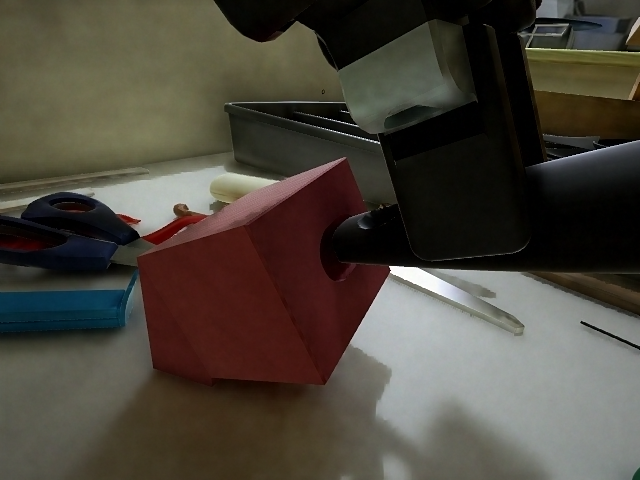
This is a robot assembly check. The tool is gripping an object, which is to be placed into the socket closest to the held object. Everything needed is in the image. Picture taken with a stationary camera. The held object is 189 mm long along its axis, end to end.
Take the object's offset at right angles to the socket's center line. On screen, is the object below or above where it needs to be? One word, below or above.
above

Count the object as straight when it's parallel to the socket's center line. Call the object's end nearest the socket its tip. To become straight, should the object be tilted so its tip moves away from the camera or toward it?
It should be tilted so its tip moves toward the camera.

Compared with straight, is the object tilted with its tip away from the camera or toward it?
It's tilted with its tip away from the camera.

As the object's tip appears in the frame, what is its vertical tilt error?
Tip tilted up

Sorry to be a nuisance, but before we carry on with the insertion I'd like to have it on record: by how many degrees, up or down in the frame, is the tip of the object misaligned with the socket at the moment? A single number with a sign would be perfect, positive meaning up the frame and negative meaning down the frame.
+5°

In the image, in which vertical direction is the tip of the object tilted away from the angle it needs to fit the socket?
Up

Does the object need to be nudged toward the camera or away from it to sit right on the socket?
Toward it

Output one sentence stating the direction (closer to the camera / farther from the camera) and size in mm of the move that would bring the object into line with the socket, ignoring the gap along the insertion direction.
Move it 2 mm closer to the camera.

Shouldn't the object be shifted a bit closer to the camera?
Yes
